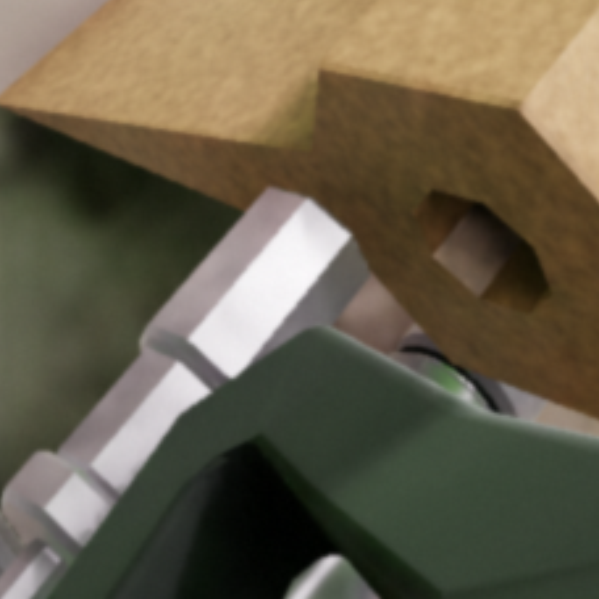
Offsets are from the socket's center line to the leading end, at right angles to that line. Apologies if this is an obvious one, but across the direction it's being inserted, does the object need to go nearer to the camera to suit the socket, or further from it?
nearer

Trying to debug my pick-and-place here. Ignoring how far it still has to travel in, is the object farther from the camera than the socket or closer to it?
Farther

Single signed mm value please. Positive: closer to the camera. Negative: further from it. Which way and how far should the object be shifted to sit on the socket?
7.3

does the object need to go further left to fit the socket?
no

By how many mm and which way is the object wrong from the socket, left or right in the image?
11.5 mm left
